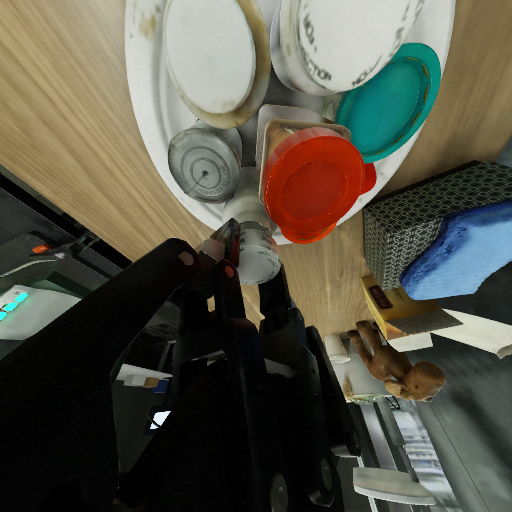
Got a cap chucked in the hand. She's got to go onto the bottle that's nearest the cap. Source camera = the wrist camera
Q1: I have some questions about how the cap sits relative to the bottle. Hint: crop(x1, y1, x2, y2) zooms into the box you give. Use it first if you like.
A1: crop(180, 190, 280, 290)
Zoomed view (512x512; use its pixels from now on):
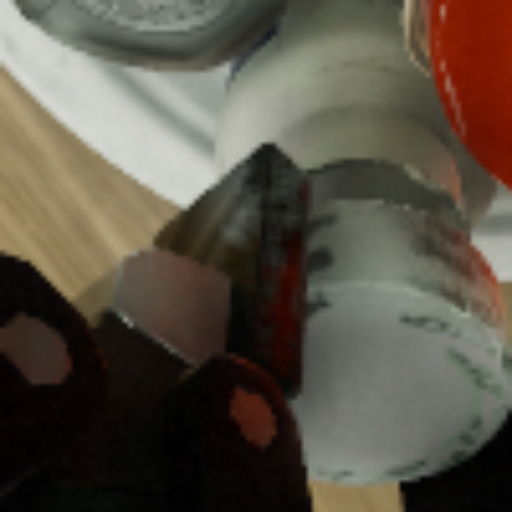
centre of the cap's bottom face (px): [361, 303]
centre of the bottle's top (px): [361, 250]
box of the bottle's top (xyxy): [249, 158, 470, 327]
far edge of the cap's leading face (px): [361, 390]
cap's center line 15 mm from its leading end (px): [360, 387]
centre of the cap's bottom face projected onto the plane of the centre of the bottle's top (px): [361, 265]
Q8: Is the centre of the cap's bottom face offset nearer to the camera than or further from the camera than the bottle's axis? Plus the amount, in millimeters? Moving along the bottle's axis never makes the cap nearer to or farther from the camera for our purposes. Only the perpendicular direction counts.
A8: further, 2.8 mm
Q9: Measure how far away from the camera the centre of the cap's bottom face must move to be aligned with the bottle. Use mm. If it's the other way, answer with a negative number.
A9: -2.8
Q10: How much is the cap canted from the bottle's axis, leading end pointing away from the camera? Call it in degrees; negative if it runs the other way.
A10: -1
